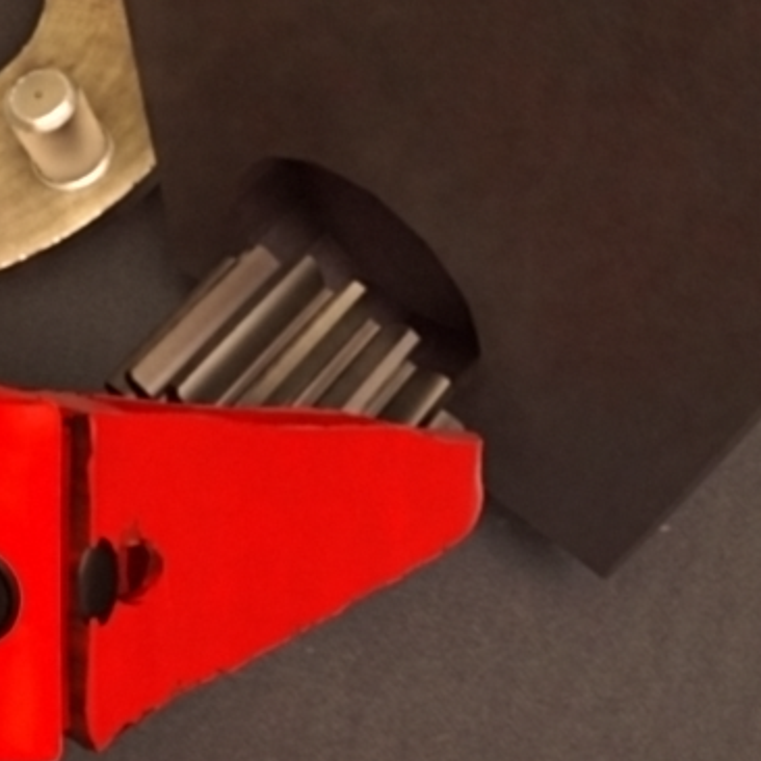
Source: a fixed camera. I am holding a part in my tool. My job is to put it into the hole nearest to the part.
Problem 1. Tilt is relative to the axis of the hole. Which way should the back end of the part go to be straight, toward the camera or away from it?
Away from the camera, by 4.8°.

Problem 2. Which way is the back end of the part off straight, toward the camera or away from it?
Toward the camera, by 4.8°.

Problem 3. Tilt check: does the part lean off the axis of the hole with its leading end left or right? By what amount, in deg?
1.1° left

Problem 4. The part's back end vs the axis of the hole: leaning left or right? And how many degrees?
1.1° right

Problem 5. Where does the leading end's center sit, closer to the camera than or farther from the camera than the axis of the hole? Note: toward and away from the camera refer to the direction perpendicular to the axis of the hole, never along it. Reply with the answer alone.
farther

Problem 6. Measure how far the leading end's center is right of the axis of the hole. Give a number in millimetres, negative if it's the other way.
6.3

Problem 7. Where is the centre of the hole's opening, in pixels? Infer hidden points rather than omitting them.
(352, 281)

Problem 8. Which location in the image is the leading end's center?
(336, 364)

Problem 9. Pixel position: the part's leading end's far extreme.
(292, 406)

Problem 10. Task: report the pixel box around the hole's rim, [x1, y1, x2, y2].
[237, 157, 478, 392]

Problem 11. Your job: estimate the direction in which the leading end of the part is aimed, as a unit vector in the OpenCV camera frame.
[0.61, -0.71, 0.34]

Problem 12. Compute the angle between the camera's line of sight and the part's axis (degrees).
62.7

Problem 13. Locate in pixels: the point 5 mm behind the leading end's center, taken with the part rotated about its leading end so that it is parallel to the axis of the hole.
(313, 388)

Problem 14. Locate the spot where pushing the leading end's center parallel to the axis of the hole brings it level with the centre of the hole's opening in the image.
(376, 320)
